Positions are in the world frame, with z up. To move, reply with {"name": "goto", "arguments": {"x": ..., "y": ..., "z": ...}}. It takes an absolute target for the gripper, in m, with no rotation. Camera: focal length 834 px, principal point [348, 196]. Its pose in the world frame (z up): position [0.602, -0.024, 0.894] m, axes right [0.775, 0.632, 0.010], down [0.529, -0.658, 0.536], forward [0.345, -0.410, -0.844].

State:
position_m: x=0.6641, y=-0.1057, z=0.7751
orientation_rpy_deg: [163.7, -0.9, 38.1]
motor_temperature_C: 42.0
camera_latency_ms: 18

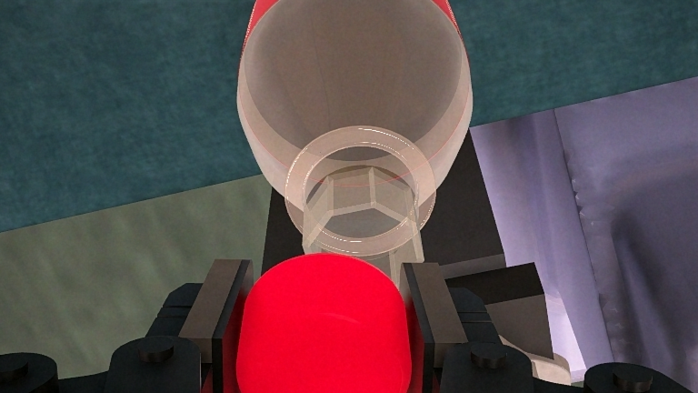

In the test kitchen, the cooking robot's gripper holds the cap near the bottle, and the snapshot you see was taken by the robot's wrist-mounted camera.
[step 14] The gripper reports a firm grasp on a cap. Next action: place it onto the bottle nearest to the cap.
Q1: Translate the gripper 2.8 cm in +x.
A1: {"name": "goto", "arguments": {"x": 0.6921, "y": -0.1057, "z": 0.7751}}

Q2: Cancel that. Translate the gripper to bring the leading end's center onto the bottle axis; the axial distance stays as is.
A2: {"name": "goto", "arguments": {"x": 0.6680, "y": -0.0988, "z": 0.7751}}
